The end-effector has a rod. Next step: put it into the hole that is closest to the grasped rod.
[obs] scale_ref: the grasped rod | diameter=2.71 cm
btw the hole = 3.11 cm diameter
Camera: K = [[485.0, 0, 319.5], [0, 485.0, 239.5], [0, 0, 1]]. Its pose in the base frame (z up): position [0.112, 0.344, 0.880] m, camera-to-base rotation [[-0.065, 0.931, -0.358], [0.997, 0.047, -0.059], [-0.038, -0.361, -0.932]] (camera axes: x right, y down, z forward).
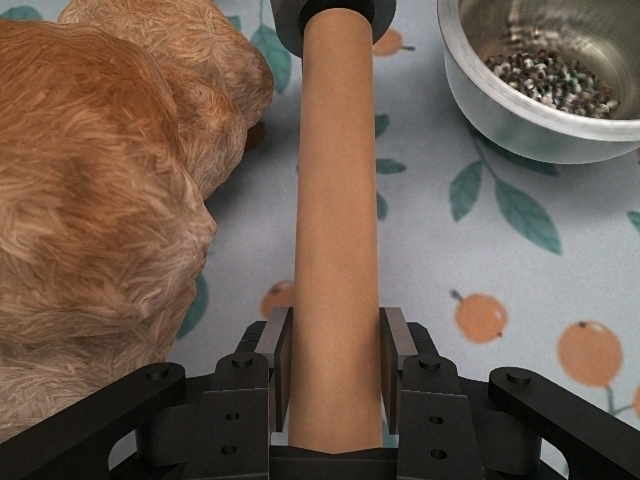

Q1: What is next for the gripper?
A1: Tilt the rod's back end 11.5 degrees to the right, pivoting on its leading end. Shift the rod 2.6 mm nearer to the camera. Then push it straight in.
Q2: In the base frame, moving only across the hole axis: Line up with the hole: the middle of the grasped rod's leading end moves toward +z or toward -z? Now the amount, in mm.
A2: 2.7 mm +z
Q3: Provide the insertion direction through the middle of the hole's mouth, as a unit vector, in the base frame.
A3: [-0.97, -0.25, 0.00]
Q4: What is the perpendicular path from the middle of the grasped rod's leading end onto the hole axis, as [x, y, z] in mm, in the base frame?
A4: [-0.1, 0.3, 2.7]
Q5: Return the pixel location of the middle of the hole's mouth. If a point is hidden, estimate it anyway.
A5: x=336, y=19
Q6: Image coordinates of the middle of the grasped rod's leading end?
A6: x=338, y=33
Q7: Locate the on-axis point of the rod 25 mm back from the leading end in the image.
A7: x=337, y=84
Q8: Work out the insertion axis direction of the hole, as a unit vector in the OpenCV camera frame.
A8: [-0.18, -0.91, 0.36]
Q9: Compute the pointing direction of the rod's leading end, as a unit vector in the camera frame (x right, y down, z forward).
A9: [0.02, -0.93, 0.36]
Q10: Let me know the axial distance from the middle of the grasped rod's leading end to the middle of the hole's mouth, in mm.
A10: 4.6
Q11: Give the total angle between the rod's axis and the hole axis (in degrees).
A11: 11.6
